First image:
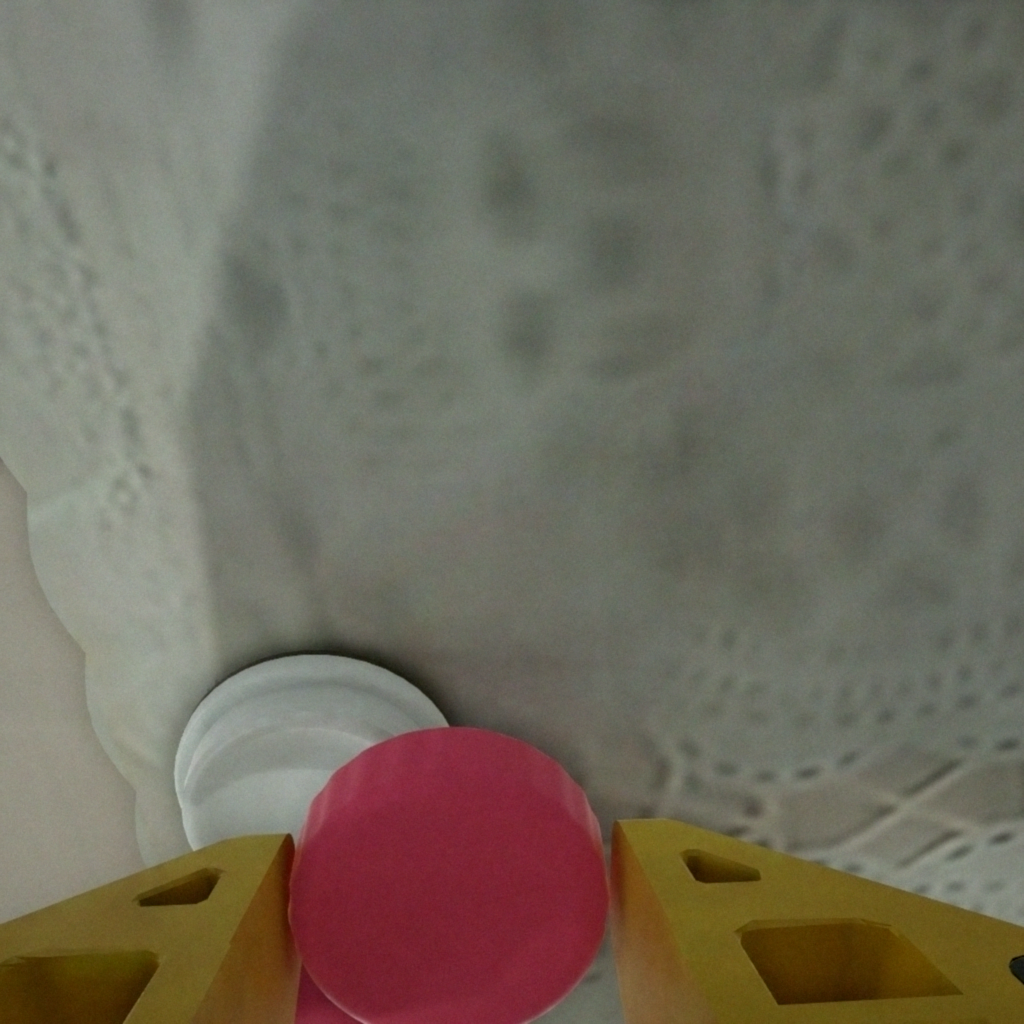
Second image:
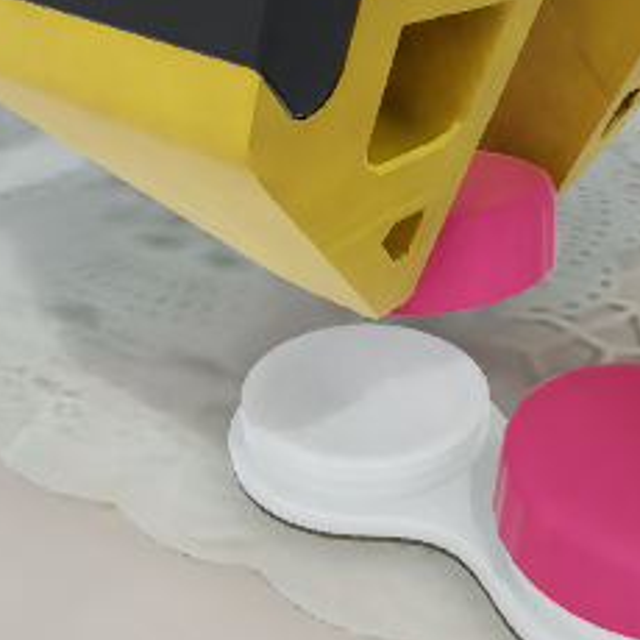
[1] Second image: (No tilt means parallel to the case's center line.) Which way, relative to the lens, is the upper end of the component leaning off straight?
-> Away from the lens

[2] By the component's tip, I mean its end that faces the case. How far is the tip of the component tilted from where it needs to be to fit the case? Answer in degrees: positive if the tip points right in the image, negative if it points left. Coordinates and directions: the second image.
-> +6.0°

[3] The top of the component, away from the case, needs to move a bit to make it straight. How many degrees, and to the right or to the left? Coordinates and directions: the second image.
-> 6.0° to the right

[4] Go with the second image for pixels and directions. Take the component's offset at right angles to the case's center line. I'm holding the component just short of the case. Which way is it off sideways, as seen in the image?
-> Right.

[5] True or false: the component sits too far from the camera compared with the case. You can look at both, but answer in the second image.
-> True

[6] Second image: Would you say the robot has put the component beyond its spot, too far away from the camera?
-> Yes

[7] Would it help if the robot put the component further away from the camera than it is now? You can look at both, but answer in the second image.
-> No
